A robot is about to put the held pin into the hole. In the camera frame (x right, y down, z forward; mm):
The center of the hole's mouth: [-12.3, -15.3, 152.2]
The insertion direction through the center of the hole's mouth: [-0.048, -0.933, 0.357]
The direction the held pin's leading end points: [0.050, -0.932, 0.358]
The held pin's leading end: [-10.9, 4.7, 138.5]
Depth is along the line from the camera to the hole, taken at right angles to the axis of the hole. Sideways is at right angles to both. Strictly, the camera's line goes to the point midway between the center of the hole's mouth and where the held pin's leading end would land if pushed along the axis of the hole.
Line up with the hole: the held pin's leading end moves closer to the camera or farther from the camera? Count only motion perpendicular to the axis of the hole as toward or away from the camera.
Farther

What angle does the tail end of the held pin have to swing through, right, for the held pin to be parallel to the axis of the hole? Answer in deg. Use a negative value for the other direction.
6

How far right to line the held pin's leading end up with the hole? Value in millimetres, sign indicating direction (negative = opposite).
0.1
